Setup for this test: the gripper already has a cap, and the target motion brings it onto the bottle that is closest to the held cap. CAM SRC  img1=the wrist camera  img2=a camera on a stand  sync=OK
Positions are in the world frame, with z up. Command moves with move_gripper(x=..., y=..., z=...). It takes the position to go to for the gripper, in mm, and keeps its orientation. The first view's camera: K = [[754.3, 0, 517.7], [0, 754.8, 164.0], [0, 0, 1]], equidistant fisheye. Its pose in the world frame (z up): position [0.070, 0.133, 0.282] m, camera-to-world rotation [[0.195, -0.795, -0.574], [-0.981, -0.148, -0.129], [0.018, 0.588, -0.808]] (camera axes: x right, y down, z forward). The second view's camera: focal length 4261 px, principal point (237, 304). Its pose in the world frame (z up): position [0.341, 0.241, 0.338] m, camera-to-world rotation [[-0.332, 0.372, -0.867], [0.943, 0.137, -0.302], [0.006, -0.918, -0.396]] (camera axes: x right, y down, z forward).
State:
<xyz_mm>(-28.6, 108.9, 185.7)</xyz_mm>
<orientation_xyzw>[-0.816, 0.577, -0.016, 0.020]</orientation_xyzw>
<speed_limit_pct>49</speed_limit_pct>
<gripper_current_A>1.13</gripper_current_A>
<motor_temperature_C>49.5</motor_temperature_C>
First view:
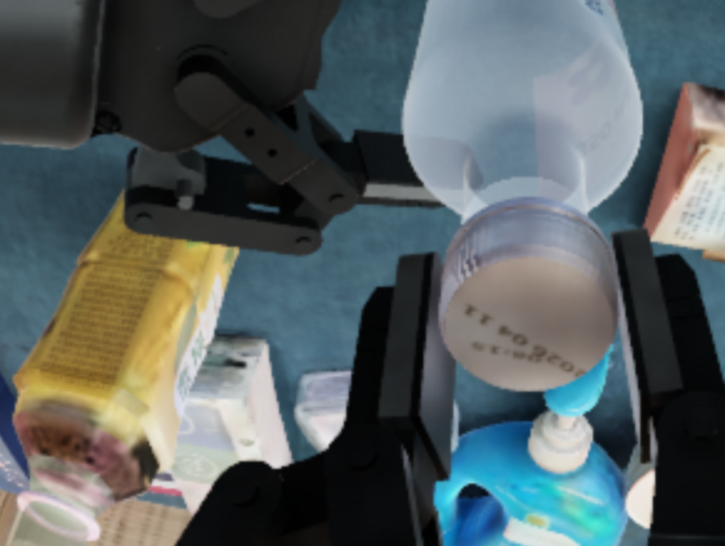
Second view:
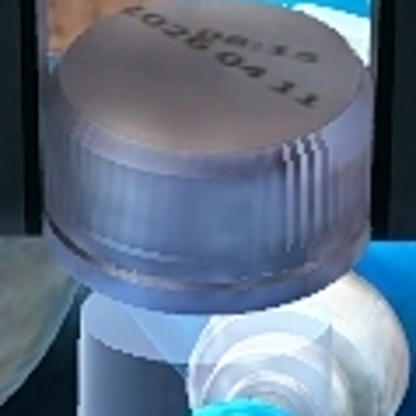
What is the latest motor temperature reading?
49.5 C

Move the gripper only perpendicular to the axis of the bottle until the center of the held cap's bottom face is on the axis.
move_gripper(x=-23.9, y=110.4, z=185.7)

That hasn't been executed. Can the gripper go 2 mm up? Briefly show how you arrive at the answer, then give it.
Now at (-28.6, 108.9, 185.7)
Move by (0.0, 0.0, 2.0)
x: -28.6 + 0.0 = -28.6
y: 108.9 + 0.0 = 108.9
z: 185.7 + 2.0 = 187.7
=> move_gripper(x=-28.6, y=108.9, z=187.7)
